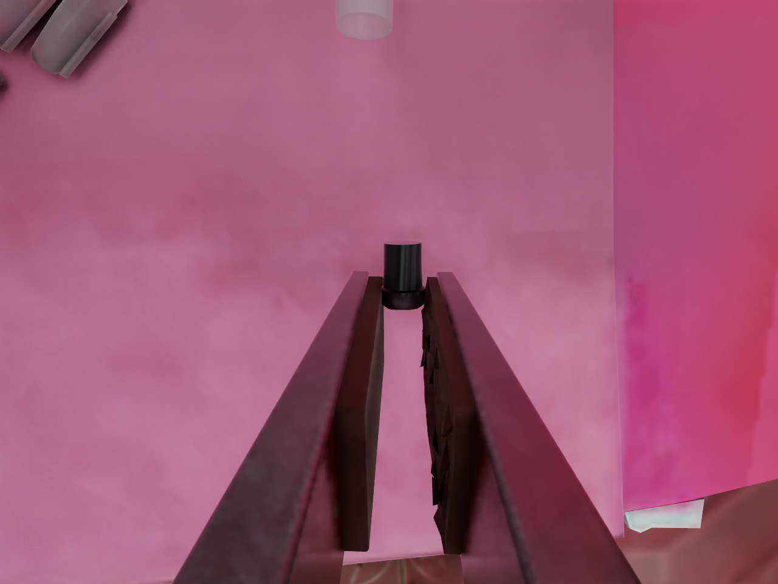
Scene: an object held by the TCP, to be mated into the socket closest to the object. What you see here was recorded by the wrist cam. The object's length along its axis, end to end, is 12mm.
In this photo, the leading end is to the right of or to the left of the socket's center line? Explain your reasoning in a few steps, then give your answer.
Leading end at [402, 242], socket at [364, 26]
Gap along the axis ≈ 35.8 mm
Pushed straight in, it lands at [408, 20]
Its miss has a component of 44.2 px right
Scale that way ≈ 6.06 px/mm
Offset = 44.2 / 6.06 = 7.3 mm
Answer: right
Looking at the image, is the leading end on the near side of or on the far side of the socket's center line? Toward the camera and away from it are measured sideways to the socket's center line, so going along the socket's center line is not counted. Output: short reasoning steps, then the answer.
Leading end at [402, 242], socket at [364, 26]
Gap along the axis ≈ 35.8 mm
Pushed straight in, it lands at [408, 20]
Its miss has a component of 7.8 px to the near side
Scale that way ≈ 2.98 px/mm
Offset = 7.8 / 2.98 = 2.6 mm
Answer: near side
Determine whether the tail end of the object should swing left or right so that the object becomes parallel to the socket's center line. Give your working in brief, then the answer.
Leading end at [402, 242]
10 mm back along its center line: [402, 295]
If it were straight, that would be at [401, 295]
The difference has a component of 1.8 px right
At about 5.27 px/mm, that's 1.8 / 5.27 = 0.3 mm
Its tail end leans asin(0.3 / 10) = 2° that way, so its leading end points left
Answer: left
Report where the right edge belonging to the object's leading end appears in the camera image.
[421, 242]
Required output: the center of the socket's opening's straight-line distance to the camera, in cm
7.6 cm
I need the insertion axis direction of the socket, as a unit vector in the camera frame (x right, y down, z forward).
[0.02, -0.98, -0.22]
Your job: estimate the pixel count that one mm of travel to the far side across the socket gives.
2.9
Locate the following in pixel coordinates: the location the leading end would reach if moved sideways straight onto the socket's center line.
[363, 240]
